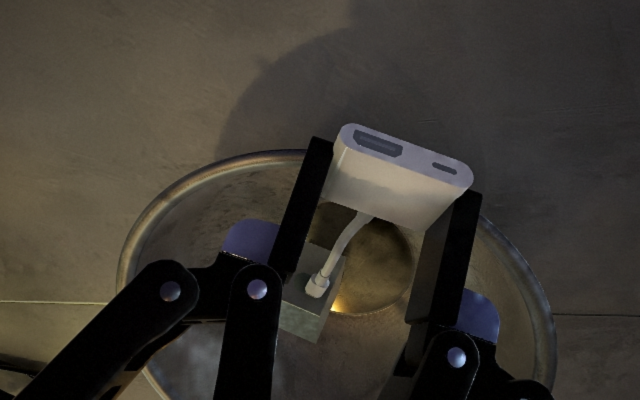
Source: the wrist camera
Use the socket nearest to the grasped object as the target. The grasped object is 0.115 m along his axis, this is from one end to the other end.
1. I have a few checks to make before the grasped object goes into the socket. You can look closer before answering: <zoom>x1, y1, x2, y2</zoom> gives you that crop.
<zoom>250, 250, 350, 350</zoom>
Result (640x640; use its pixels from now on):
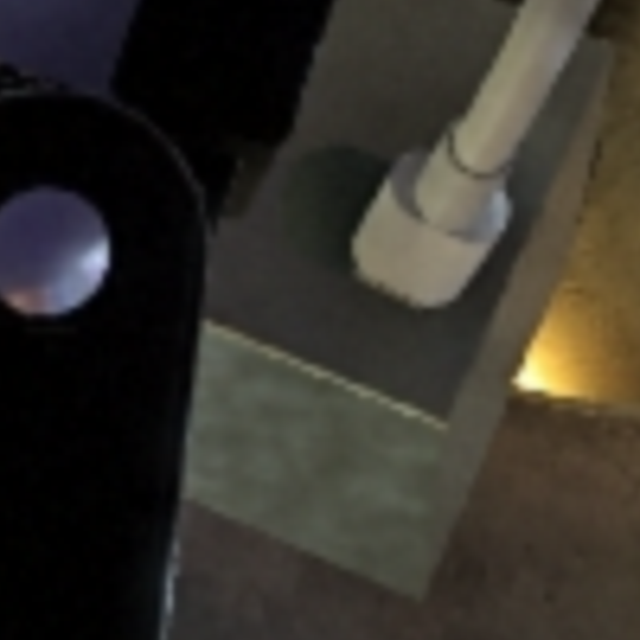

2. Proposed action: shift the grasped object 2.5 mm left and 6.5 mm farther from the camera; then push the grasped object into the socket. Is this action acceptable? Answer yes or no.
No. Swing the grasped object's back end 11 degrees left and 4 degrees farther from the camera, pivoting on its leading end. Then make that move, and slide it straight in.
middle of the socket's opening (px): [361, 215]
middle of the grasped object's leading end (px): [390, 290]
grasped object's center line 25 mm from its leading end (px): [471, 171]
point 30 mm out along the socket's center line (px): [373, 25]
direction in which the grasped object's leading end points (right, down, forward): [-0.23, 0.49, 0.84]
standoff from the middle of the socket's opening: 1.8 mm
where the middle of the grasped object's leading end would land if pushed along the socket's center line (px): [389, 299]
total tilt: 11 degrees
